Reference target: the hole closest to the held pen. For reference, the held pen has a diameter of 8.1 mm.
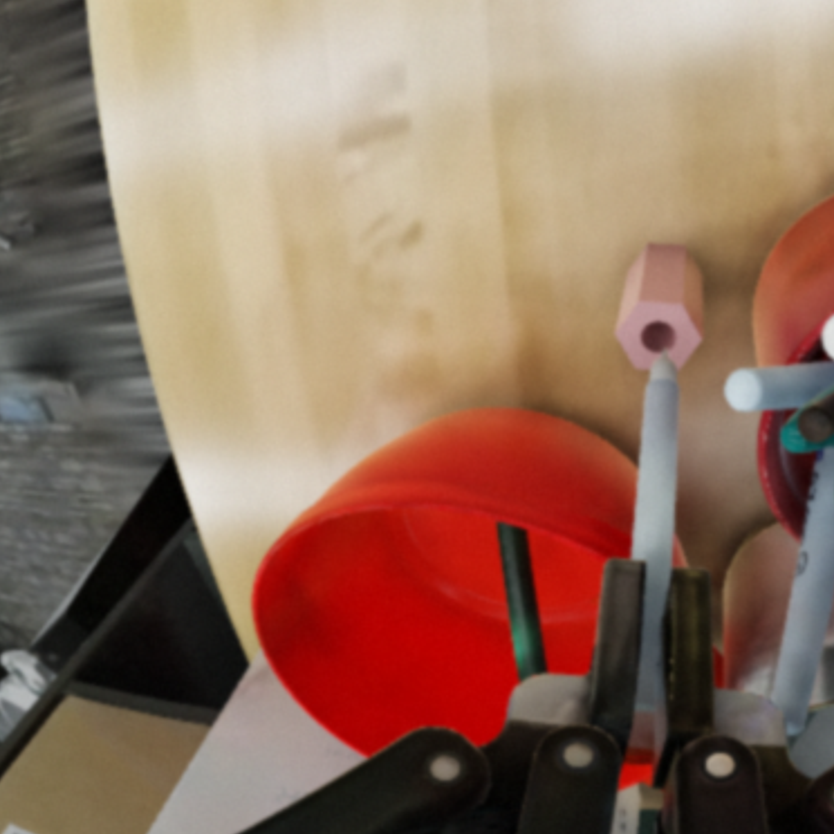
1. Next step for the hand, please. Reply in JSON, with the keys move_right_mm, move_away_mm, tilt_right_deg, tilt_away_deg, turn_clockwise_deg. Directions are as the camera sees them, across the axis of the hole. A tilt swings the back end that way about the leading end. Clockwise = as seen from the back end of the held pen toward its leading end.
{"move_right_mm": -2.0, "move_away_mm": 2.1, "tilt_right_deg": -1, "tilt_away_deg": -18, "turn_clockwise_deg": 0}
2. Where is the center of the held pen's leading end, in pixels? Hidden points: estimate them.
[665, 348]
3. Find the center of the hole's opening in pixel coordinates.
[658, 337]
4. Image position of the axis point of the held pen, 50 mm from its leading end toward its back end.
[654, 516]
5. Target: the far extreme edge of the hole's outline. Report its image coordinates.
[657, 353]
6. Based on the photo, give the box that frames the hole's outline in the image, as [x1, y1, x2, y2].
[640, 321, 676, 353]
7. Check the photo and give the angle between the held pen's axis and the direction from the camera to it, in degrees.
45°
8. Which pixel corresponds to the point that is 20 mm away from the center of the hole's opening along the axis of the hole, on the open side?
[654, 374]
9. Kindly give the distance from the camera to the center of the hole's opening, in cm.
21.9 cm
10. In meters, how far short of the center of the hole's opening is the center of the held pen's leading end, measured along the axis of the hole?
0.010 m
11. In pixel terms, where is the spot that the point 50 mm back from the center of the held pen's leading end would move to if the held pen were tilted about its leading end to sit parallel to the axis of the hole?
[655, 462]
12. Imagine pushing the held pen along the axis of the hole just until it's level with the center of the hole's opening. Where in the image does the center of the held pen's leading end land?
[666, 331]
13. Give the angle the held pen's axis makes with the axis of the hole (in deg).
18°
